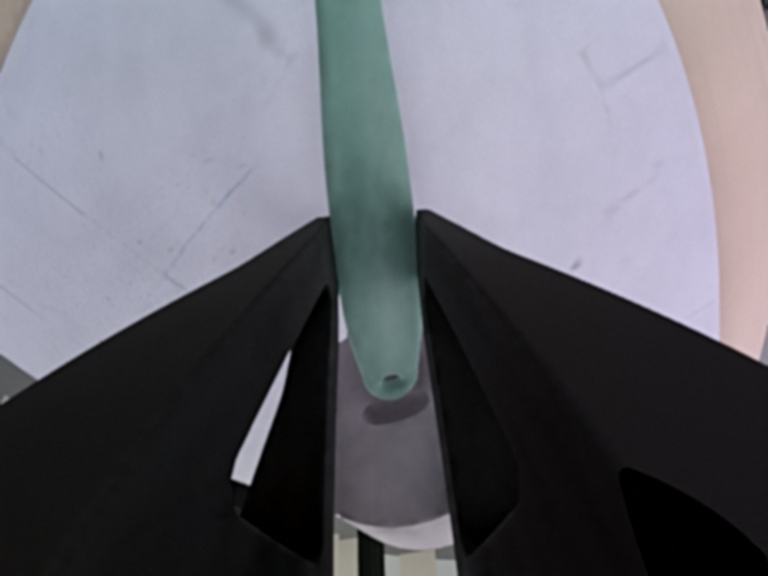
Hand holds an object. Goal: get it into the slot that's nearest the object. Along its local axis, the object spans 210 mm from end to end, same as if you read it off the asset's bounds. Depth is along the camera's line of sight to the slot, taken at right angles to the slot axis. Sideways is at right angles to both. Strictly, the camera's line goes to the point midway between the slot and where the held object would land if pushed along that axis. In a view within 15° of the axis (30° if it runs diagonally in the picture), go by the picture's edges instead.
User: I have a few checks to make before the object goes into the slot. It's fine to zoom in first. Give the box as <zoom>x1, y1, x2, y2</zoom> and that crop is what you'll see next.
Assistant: <zoom>250, 150, 530, 430</zoom>
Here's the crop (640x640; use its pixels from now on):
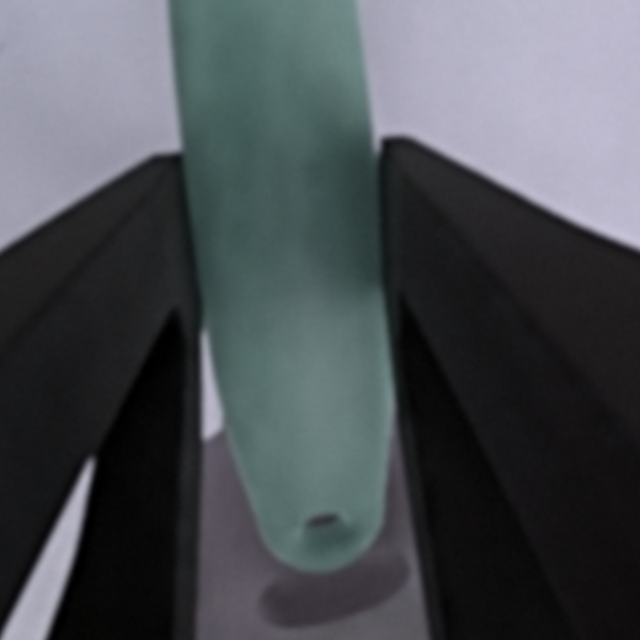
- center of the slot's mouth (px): (332,588)
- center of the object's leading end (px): (326,565)
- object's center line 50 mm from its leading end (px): (283,188)
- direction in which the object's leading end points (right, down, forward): [0.09, 0.85, 0.52]
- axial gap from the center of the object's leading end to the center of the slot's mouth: 2.3 mm
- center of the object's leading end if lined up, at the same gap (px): (328,580)
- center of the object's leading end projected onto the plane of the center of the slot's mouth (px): (331,574)
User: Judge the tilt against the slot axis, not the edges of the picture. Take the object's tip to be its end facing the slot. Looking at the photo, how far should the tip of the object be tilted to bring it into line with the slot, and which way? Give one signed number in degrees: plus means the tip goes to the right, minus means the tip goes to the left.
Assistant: 13°
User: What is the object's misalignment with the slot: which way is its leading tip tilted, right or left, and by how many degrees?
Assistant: Left, 13 degrees
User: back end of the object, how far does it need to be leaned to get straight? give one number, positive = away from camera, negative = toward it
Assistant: -7°
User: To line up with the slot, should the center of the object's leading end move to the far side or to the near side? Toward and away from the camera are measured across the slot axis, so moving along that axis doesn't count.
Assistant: near side
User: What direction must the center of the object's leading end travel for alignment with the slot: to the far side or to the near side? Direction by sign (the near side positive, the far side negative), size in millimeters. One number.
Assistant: 2.1
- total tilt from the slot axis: 15°
